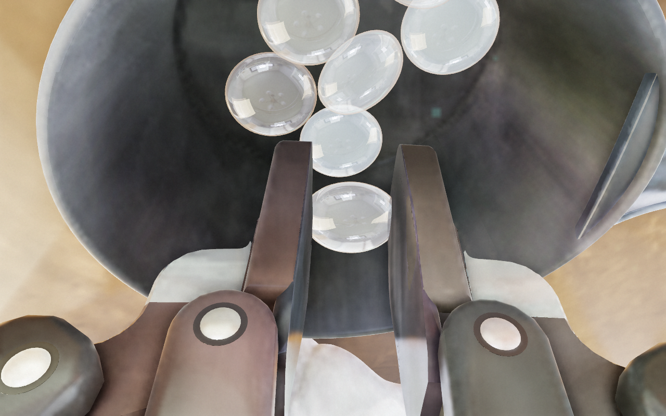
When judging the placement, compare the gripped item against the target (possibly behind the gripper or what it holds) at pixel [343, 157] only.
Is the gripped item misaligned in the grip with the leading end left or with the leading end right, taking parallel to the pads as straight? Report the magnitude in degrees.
0 degrees
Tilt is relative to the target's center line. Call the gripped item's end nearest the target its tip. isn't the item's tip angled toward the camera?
yes
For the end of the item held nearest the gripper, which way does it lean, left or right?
left
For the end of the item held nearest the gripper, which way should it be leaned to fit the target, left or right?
right
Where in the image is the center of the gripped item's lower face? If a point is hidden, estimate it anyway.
[350, 204]
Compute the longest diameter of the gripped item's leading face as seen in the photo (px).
88 px
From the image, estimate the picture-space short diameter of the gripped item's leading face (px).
52 px
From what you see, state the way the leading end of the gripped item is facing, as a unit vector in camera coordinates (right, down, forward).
[0.03, -0.81, 0.58]
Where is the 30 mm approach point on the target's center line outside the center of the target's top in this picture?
[360, 264]
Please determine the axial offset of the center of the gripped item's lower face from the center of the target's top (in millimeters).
14.5 mm
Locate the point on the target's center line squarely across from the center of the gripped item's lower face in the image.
[350, 203]
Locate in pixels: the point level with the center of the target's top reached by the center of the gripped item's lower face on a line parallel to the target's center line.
[343, 157]
